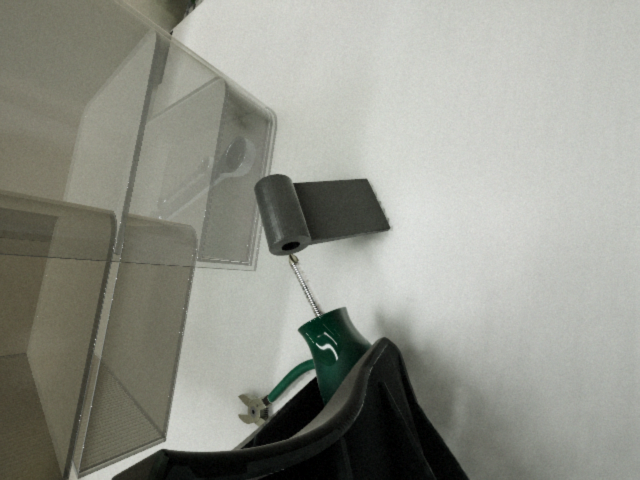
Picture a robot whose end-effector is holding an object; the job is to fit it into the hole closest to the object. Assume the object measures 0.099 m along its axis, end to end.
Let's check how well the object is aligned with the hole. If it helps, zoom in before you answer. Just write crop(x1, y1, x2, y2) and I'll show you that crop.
crop(220, 220, 320, 320)
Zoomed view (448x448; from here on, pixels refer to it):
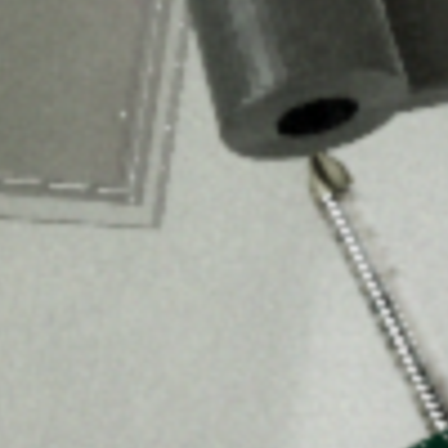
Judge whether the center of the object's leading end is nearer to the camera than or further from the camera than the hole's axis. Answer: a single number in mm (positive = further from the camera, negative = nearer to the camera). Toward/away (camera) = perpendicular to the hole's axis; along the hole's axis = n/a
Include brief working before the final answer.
Leading end at (314, 153), hole at (317, 117)
Gap along the axis ≈ 2.2 mm
Pushed straight in, it lands at (310, 138)
Its miss has a component of 18.9 px further from the camera
Scale that way ≈ 3.04 px/mm
Offset = 18.9 / 3.04 = 6.2 mm
Answer: 6.2
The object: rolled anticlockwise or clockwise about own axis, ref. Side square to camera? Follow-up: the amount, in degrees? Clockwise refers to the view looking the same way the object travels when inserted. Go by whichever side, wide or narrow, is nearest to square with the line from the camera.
Hard to tell from this view: somewhere between 36° clockwise and 8° anticlockwise. I'd look again from closer, or from another side.
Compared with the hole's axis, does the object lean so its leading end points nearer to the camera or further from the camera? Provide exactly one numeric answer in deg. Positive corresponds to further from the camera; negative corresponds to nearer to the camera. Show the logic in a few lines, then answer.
If it were straight, the object would be seen about 68° from end-on
It's seen about 70° from end-on
Its back end leans 70 - 68 = 2° further from the camera, so its leading end points nearer to the camera
Answer: -2
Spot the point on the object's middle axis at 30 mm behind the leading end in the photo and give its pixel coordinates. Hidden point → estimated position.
(415, 359)
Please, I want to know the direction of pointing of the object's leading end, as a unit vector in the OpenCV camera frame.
[-0.45, -0.82, 0.34]
